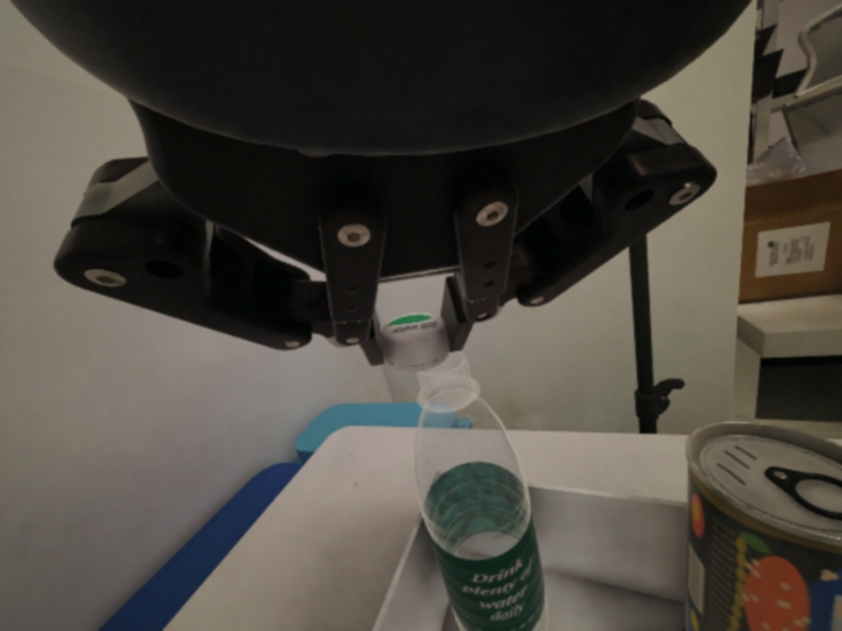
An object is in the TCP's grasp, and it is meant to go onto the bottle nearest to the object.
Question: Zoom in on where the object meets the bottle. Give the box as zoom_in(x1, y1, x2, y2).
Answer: zoom_in(320, 270, 480, 430)
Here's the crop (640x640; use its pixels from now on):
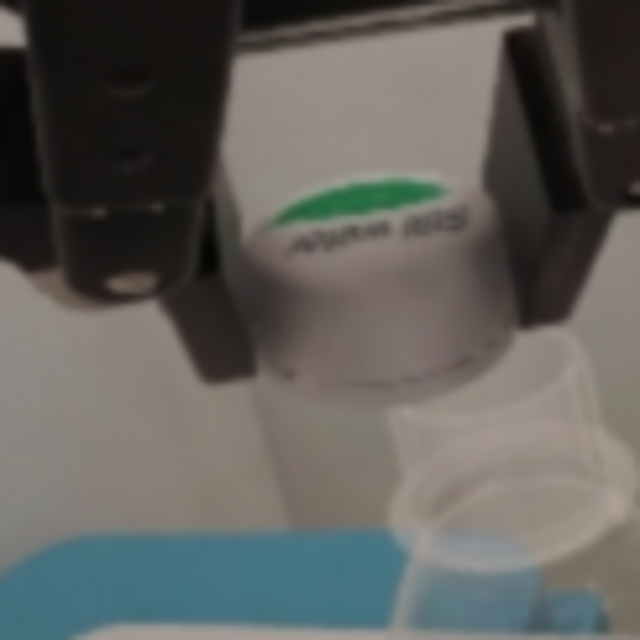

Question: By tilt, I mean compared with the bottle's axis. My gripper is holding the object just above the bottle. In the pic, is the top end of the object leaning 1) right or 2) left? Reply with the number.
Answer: 1

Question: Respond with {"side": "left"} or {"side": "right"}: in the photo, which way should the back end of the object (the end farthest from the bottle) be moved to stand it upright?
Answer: {"side": "left"}

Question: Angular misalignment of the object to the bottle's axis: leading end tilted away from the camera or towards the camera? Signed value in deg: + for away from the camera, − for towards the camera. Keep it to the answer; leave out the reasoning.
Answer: 7

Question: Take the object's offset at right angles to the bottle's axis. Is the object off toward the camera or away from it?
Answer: away

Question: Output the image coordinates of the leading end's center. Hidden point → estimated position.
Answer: [388, 336]

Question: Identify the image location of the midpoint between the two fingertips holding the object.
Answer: [377, 284]

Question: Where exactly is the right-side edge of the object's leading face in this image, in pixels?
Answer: [515, 314]

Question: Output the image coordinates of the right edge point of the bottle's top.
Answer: [583, 343]

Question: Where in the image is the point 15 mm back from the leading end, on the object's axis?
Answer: [372, 229]

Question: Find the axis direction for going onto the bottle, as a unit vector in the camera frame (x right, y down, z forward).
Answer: [0.24, 0.93, 0.27]

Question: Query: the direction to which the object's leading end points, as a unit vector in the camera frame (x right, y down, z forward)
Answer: [0.13, 0.91, 0.39]

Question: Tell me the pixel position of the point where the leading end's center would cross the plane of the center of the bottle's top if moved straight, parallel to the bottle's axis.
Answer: [397, 370]

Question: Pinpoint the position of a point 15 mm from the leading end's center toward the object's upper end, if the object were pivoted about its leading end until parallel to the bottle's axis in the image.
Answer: [359, 226]
